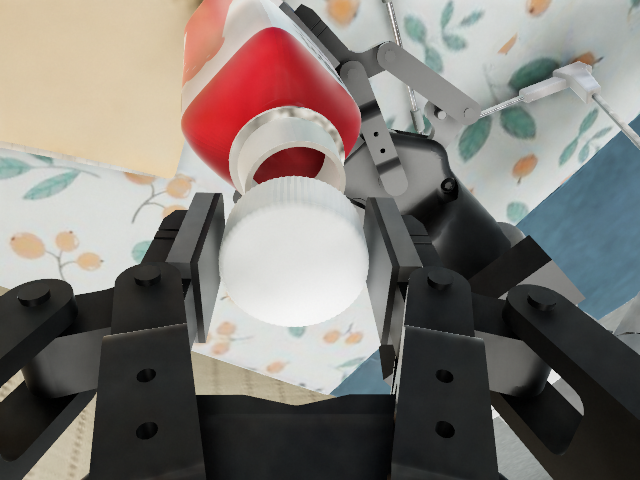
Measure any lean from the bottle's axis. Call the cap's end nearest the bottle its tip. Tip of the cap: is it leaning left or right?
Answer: Right.
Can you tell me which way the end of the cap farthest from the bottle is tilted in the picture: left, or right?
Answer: Left
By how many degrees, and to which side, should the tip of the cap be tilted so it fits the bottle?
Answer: 8° to the left
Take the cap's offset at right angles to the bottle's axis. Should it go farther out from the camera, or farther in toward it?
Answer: Farther in toward the camera, 3.9 mm.
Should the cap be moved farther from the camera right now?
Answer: No
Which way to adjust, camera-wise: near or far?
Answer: Near.
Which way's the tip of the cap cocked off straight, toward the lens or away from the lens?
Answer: Away
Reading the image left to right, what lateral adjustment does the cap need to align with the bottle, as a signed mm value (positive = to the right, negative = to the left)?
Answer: +5.3 mm
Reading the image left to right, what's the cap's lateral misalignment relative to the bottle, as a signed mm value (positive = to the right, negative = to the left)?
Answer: -5.3 mm
